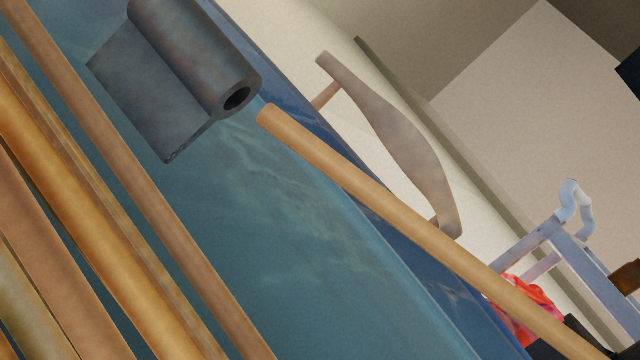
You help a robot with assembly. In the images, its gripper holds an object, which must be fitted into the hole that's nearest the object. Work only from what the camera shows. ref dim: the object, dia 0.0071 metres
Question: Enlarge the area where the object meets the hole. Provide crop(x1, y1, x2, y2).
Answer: crop(160, 30, 330, 200)
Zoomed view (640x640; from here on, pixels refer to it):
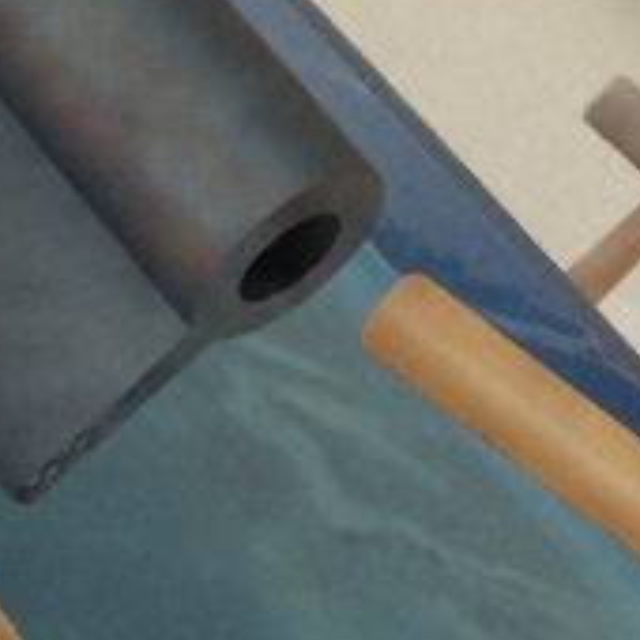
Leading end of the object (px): (389, 309)
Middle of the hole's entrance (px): (290, 258)
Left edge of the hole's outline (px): (240, 299)
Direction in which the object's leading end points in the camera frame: [-0.79, -0.60, 0.11]
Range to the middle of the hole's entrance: 15.6 cm
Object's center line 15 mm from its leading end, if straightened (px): (517, 460)
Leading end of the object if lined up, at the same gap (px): (353, 333)
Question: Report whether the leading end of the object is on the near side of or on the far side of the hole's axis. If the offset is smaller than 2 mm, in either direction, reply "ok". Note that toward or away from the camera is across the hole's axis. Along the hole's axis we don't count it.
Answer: ok
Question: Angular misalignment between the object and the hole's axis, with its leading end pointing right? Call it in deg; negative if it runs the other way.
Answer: -12
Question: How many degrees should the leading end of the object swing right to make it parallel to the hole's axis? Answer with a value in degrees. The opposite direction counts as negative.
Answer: 12
